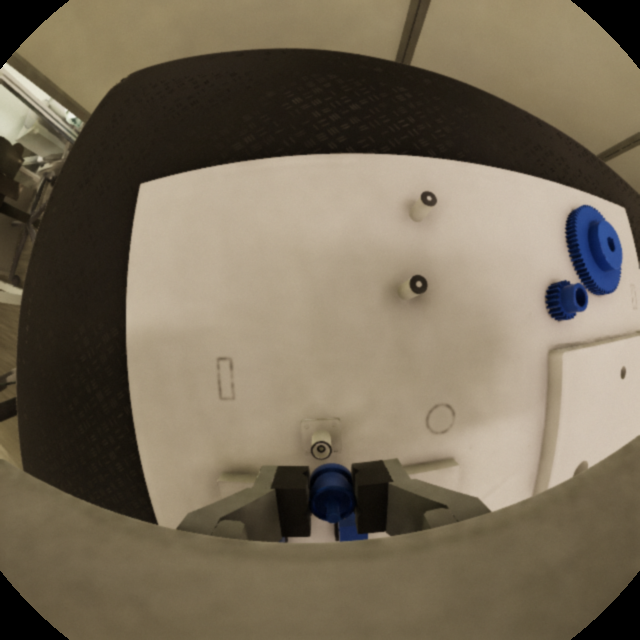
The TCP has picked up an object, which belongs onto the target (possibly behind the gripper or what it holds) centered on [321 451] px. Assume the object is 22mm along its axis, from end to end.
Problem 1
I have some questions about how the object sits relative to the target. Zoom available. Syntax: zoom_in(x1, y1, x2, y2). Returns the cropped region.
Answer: zoom_in(280, 400, 400, 520)
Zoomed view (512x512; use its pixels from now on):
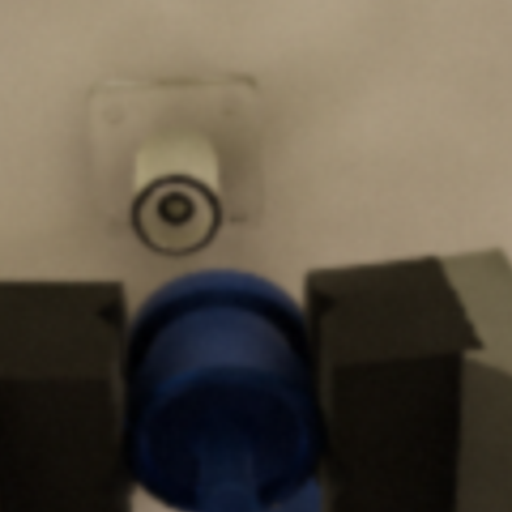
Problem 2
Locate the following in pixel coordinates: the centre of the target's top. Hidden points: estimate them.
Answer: [176, 217]
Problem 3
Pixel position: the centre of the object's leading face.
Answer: [217, 346]
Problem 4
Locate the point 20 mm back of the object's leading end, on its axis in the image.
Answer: [227, 490]
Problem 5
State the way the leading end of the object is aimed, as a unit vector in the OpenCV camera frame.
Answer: [0.01, 0.06, 1.00]
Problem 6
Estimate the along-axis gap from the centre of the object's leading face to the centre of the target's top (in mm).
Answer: 20.2 mm
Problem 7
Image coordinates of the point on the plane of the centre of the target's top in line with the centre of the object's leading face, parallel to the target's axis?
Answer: [211, 245]
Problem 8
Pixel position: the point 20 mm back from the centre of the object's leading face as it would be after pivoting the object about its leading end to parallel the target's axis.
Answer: [227, 489]
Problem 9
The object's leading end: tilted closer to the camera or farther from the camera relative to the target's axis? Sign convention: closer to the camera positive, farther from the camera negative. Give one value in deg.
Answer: 0
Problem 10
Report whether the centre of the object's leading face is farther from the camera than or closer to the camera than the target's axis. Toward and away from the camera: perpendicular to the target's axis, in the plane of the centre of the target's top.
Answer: farther
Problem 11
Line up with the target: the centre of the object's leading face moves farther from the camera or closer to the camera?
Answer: closer
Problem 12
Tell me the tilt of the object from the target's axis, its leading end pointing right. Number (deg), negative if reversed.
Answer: 0
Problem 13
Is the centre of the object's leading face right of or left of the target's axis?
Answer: right
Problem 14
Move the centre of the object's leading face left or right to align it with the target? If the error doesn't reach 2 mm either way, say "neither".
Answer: left
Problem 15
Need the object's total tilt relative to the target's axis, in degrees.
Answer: 0 deg
